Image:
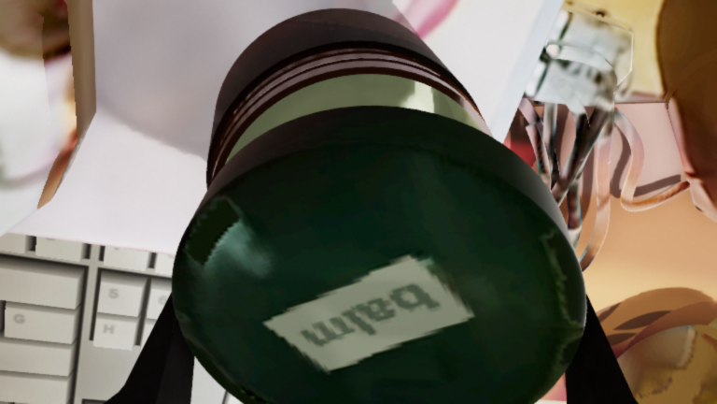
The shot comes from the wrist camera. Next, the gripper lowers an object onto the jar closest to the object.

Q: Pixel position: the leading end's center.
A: (377, 275)

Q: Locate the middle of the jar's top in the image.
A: (361, 211)

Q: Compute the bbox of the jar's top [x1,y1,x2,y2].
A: [208, 67, 503, 323]

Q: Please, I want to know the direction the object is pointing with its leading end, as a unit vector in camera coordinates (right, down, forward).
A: [0.09, -0.56, 0.82]

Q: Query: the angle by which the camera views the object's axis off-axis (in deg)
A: 42

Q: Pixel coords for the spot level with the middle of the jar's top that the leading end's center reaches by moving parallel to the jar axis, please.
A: (362, 223)

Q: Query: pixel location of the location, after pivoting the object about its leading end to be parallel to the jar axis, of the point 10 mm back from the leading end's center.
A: (386, 305)

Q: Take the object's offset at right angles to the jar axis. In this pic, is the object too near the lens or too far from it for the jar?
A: Too far

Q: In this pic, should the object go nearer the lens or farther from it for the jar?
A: Nearer

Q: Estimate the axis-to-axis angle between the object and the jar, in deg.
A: 14
